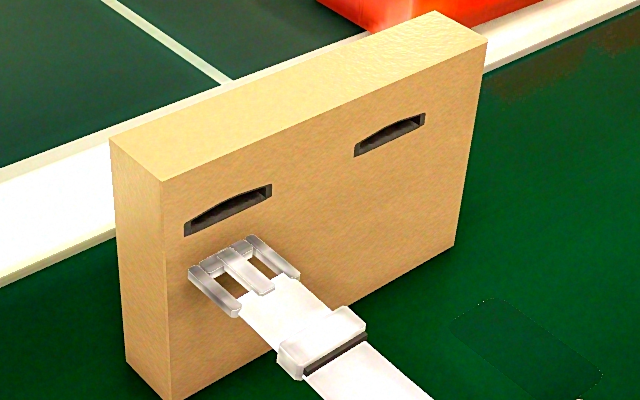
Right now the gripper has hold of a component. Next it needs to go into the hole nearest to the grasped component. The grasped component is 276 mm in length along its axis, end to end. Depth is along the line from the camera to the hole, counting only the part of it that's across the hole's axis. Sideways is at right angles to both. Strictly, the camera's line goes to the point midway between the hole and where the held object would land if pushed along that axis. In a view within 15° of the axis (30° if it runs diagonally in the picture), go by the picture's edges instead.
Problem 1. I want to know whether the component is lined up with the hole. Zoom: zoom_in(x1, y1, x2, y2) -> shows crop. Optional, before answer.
zoom_in(90, 120, 370, 400)
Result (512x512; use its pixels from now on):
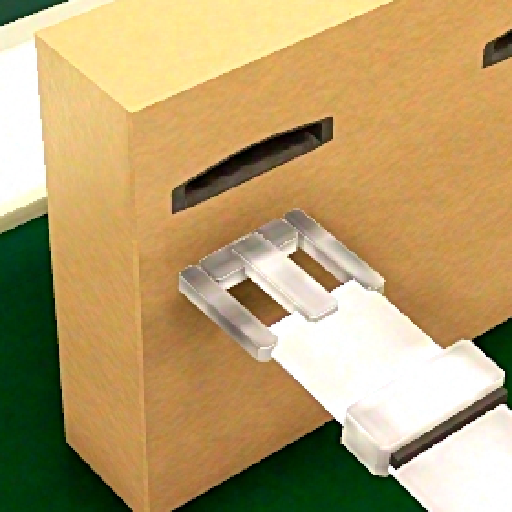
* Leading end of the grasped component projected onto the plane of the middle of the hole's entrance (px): [220, 227]
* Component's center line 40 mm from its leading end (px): [439, 430]
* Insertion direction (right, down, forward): [-0.66, -0.49, 0.58]
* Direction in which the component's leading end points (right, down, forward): [-0.65, -0.54, 0.54]
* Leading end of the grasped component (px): [236, 240]
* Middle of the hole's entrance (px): [254, 160]

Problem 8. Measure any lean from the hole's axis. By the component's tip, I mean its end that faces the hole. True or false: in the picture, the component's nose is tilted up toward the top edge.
True

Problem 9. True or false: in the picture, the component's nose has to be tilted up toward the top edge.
False

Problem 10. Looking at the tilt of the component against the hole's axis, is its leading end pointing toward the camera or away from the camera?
Toward

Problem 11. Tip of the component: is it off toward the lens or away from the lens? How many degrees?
Toward the lens, 3°
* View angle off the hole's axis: 51°

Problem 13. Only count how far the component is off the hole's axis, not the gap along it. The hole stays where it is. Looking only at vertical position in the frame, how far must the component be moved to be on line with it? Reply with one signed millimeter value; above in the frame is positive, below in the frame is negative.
+9.4 mm

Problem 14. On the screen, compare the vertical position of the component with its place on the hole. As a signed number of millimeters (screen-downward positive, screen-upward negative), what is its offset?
+9.4 mm
